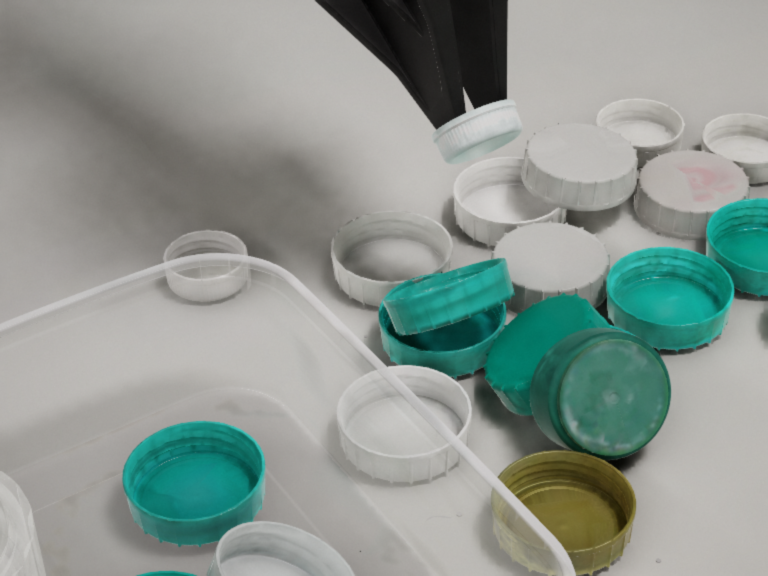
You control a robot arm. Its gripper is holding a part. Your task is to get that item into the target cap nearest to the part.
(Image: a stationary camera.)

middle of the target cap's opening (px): (444,279)
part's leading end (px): (485,148)
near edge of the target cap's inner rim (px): (444,285)
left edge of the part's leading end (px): (446,165)
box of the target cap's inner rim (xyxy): [385, 258, 502, 300]
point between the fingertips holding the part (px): (476,130)
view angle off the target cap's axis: 85°
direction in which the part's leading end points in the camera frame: [0.39, 0.92, -0.11]
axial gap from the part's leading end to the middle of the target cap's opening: 35 mm
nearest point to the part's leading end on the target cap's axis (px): (408,174)
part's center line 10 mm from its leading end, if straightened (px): (474,117)
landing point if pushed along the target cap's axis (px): (521,254)

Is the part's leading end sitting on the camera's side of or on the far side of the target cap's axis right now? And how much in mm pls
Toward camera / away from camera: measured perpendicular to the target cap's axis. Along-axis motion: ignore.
Unclear from this view: somewhere between 10 mm to the camera's side and 4 mm to the far side. I'd look again from closer, or from another side.

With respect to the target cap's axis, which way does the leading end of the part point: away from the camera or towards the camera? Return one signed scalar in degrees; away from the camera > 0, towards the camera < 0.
-11

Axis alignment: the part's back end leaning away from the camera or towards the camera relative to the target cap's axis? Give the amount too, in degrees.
away, 11°

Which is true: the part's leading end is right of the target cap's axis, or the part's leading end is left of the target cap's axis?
right

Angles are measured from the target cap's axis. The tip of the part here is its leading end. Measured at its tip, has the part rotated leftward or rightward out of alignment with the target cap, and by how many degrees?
Rightward, 4°
